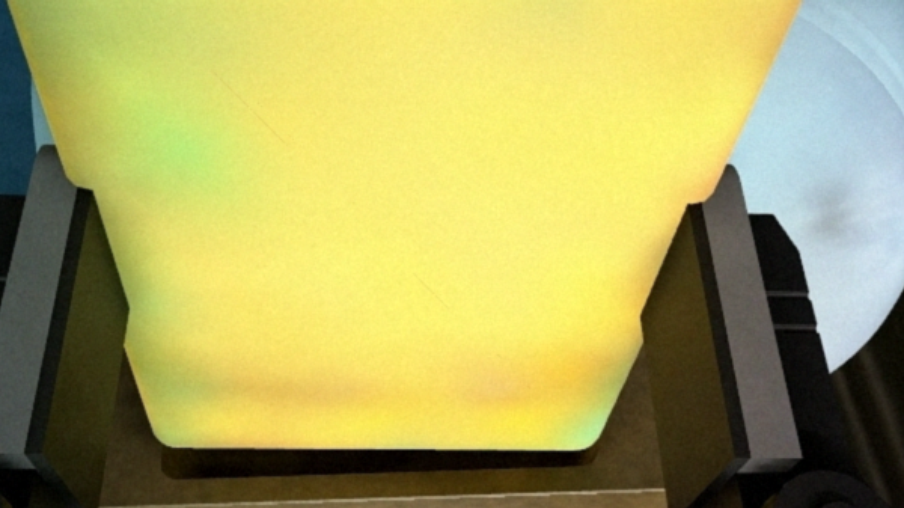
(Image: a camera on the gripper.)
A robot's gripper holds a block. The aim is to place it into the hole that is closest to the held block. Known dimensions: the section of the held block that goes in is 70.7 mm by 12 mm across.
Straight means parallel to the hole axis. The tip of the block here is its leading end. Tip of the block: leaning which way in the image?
Left
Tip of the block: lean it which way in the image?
Right
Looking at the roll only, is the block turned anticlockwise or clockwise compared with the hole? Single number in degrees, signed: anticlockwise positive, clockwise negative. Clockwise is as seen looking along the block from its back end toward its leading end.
1
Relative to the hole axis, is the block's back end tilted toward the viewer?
yes
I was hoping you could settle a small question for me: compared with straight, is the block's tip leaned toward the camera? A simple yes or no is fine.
No
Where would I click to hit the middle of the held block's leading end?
(378, 422)
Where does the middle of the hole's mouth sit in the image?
(379, 435)
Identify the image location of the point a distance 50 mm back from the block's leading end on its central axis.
(393, 228)
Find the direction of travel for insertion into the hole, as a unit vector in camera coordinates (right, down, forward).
[0.03, 0.60, 0.80]
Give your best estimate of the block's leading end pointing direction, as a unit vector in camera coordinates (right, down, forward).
[-0.08, 0.60, 0.80]
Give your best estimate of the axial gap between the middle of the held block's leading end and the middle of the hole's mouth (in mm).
4.8 mm
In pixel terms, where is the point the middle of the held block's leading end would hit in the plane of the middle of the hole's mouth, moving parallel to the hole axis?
(380, 436)
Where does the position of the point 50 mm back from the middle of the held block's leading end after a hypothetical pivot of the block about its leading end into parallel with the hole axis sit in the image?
(346, 225)
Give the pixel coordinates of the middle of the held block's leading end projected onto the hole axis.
(377, 421)
